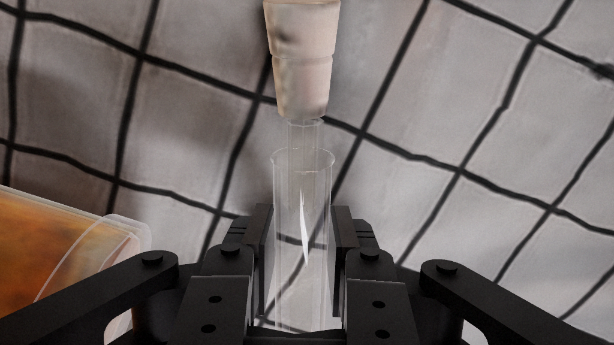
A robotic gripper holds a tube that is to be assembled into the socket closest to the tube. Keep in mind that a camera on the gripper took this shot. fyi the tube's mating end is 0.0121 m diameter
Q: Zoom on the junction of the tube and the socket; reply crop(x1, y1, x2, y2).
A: crop(210, 60, 410, 260)
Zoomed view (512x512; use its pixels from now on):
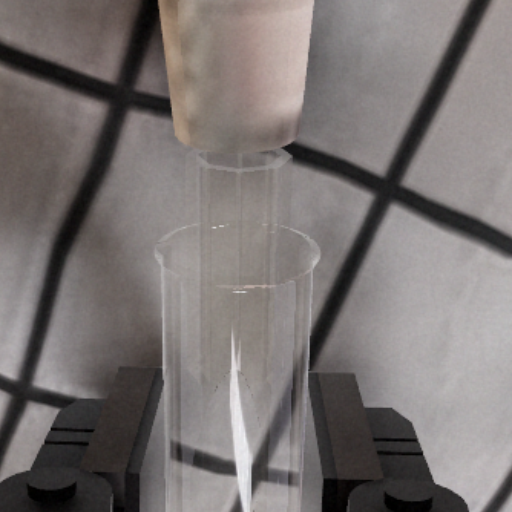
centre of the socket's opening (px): (237, 134)
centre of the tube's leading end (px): (239, 155)
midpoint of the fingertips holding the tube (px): (234, 454)
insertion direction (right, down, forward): [0.00, -0.90, -0.44]
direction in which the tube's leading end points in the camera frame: [0.02, -0.91, -0.42]
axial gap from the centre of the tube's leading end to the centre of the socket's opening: 3.2 mm
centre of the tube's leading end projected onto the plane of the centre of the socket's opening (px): (239, 130)
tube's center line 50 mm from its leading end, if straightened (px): (242, 492)

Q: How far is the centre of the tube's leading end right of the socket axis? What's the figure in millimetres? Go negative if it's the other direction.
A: 0.2

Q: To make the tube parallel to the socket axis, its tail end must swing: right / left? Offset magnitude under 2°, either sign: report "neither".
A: neither

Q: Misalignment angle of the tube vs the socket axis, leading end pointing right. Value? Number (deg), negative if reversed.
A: 1

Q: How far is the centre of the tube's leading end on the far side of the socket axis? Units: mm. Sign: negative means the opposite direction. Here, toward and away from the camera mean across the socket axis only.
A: 1.6
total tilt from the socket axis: 2°
